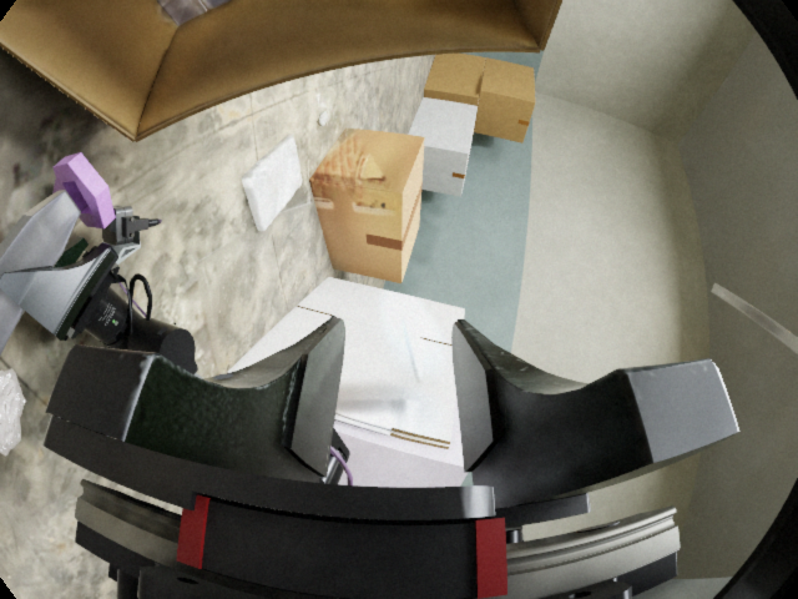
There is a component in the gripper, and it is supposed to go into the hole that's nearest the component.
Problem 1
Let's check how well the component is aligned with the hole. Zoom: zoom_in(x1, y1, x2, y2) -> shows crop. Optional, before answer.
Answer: zoom_in(0, 150, 130, 280)
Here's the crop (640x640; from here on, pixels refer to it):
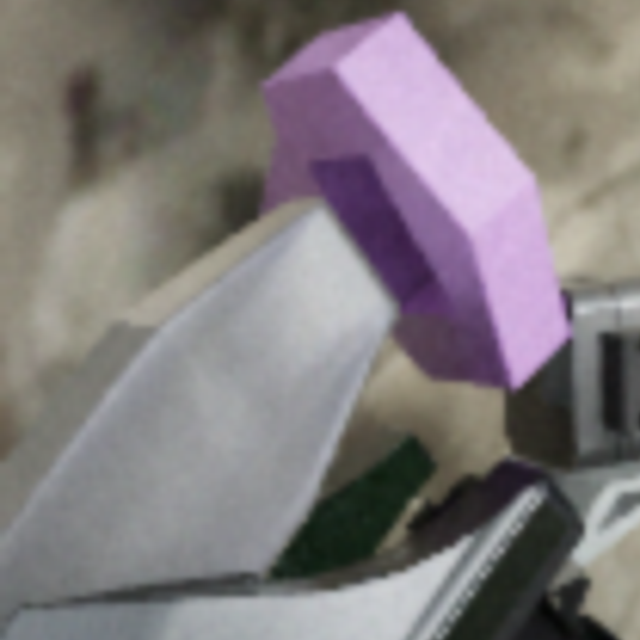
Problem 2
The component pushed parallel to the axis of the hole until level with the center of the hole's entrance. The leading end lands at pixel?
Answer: (375, 223)
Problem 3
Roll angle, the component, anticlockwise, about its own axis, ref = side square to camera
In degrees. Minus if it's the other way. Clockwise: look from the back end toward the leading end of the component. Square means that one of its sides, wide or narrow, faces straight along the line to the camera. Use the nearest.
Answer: -14
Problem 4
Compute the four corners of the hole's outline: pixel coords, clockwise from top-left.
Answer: (305, 162), (369, 154), (461, 317), (391, 313)
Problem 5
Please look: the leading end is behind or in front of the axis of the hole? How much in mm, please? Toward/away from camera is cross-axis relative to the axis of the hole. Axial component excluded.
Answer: Hard to tell from this view: probably between 9.0 mm in front and 9.0 mm behind. A closer look or another angle would help.
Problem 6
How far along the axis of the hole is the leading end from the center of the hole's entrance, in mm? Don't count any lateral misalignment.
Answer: 9.9 mm
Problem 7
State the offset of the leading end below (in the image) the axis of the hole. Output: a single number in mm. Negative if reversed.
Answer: -3.3
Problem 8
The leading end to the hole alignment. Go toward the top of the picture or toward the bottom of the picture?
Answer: down
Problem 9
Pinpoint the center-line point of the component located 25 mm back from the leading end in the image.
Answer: (262, 346)
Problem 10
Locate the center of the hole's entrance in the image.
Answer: (380, 238)
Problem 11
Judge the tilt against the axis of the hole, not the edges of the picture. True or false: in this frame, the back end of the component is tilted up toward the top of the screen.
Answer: False
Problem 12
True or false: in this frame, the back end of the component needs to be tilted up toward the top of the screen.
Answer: True
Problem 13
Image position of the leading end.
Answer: (342, 255)
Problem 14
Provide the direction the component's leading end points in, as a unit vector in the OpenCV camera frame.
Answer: [0.28, -0.79, 0.54]
